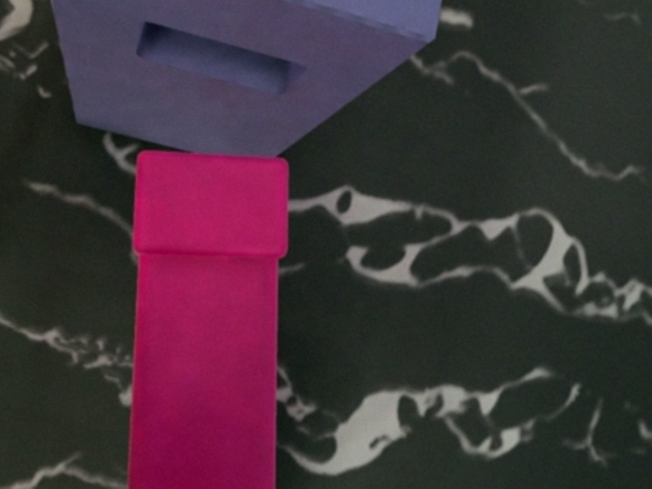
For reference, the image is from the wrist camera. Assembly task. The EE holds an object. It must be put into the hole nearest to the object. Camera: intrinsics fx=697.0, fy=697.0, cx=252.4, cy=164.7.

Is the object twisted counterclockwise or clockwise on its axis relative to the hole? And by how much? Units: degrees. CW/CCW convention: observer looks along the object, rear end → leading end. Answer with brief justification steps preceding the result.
Across its leading end, its midline runs from (137, 157) to (281, 164)
Matched to the hole, that would run from (137, 156) to (280, 165)
So it's rolled about 2° counterclockwise
Final answer: 2 degrees counterclockwise
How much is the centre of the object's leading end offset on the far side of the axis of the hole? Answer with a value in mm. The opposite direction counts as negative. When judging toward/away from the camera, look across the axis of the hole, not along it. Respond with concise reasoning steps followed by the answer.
Leading end at (210, 161), hole at (217, 61)
Gap along the axis ≈ 16.5 mm
Pushed straight in, it lands at (231, 69)
Its miss has a component of 4.6 px away from the camera
Scale that way ≈ 1.94 px/mm
Offset = 4.6 / 1.94 = 2.4 mm
Final answer: 2.4
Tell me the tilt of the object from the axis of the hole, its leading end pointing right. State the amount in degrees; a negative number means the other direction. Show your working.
Leading end at (210, 161)
50 mm back along its center line: (198, 480)
If it were straight, that would be at (138, 474)
The difference has a component of 60.6 px right
At about 6.52 px/mm, that's 60.6 / 6.52 = 9.3 mm
Its rear end leans asin(9.3 / 50) = 11° that way, so its leading end points left
Final answer: -11
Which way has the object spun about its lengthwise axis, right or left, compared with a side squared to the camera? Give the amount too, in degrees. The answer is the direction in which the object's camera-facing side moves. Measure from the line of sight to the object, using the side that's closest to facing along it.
5 degrees right
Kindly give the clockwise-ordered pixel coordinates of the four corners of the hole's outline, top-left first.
(140, 19), (309, 66), (281, 95), (135, 56)
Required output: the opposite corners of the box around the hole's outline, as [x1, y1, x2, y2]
[135, 19, 309, 95]
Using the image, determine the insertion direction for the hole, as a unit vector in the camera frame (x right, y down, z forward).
[0.21, -0.96, 0.20]
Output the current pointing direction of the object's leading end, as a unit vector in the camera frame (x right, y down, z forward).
[0.02, -0.98, 0.18]
